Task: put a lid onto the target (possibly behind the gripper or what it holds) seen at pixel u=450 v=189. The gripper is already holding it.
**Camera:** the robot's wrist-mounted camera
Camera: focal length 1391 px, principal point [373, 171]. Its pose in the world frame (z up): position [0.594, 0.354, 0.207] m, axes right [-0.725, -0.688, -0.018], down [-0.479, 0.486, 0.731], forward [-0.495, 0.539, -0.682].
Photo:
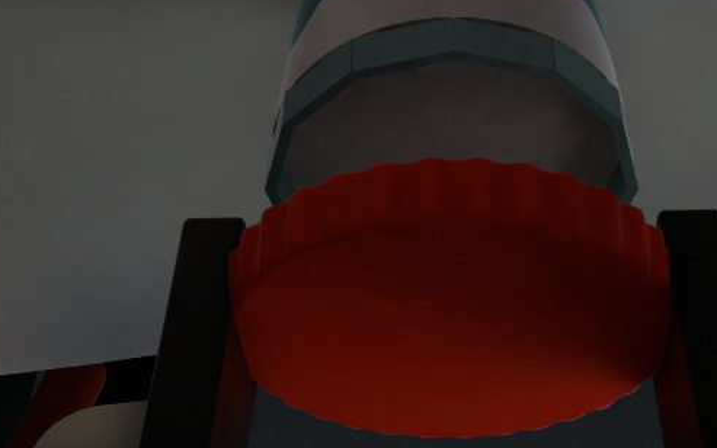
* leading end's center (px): [449, 284]
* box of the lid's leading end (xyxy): [225, 153, 675, 386]
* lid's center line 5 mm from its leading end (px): [449, 322]
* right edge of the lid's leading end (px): [674, 281]
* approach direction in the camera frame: [0.02, -0.73, 0.68]
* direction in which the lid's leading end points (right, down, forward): [0.02, -0.81, 0.58]
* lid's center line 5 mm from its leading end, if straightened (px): [449, 319]
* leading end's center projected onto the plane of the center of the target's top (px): [446, 191]
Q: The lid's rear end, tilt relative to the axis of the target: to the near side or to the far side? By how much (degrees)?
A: 7° to the far side
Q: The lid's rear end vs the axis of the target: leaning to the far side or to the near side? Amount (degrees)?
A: 7° to the far side
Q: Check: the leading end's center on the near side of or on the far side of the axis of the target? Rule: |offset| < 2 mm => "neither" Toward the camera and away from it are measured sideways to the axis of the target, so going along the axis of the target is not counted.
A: neither
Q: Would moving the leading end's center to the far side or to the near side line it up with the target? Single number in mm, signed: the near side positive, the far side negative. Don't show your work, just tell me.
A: 0
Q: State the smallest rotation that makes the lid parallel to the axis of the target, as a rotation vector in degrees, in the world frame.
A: [5, 5, 0]
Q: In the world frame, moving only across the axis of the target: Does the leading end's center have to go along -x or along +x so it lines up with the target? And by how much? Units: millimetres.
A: 0 mm
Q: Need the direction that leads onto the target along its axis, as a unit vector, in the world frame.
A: [0.00, 0.00, -1.00]
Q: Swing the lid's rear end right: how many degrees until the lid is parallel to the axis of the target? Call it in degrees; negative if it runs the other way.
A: 0
